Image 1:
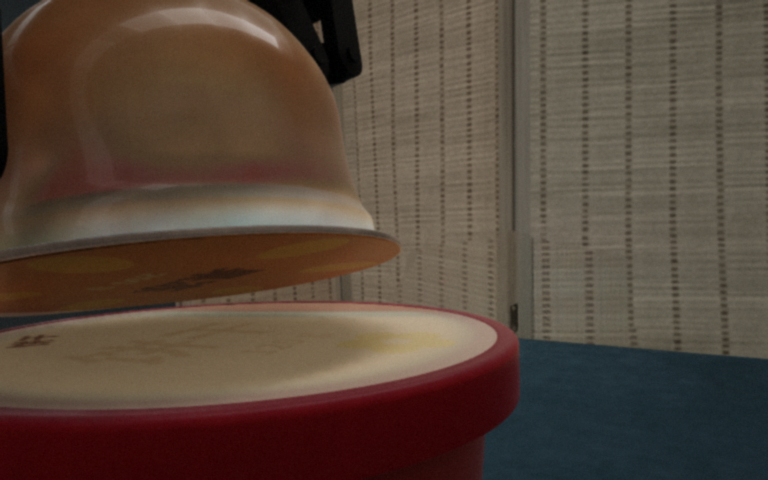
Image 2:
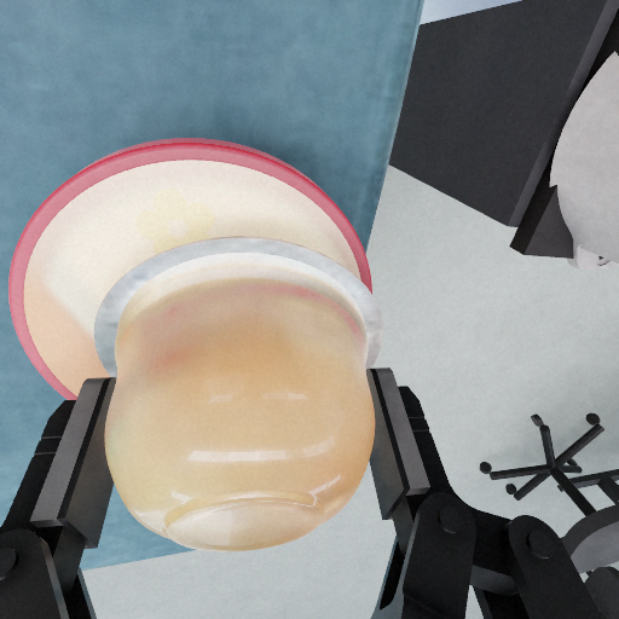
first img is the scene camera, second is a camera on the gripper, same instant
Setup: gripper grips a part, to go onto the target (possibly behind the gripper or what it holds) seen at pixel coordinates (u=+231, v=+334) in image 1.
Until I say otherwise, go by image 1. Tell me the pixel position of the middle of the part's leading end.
(162, 285)

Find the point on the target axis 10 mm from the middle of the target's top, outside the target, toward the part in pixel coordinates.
(229, 287)

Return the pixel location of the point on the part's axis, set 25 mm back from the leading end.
(152, 165)

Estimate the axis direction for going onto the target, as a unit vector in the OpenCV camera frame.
[0.02, 1.00, 0.02]

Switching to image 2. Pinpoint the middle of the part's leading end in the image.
(249, 359)

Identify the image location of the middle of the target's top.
(211, 327)

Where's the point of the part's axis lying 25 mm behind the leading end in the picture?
(249, 425)

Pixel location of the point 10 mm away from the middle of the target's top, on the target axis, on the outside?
(211, 345)

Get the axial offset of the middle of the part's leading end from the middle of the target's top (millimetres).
11 mm

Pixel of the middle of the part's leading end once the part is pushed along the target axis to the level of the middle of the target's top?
(247, 339)

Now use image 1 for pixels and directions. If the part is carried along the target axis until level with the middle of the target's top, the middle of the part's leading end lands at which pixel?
(164, 341)

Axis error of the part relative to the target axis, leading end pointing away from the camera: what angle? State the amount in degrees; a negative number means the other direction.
-11

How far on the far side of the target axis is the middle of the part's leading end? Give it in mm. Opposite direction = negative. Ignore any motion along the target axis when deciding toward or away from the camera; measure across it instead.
-4

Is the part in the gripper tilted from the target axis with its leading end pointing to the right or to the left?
Right

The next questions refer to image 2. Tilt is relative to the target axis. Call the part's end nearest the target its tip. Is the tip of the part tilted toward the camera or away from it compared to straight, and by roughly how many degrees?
Toward the camera, 11°

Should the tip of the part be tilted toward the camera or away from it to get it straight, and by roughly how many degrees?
Away from the camera, 11°

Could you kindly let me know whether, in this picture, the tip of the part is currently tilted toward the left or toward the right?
The tip is tilted toward the right.

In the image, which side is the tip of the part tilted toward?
Right

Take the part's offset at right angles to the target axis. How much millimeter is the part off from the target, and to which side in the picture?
12 mm to the right
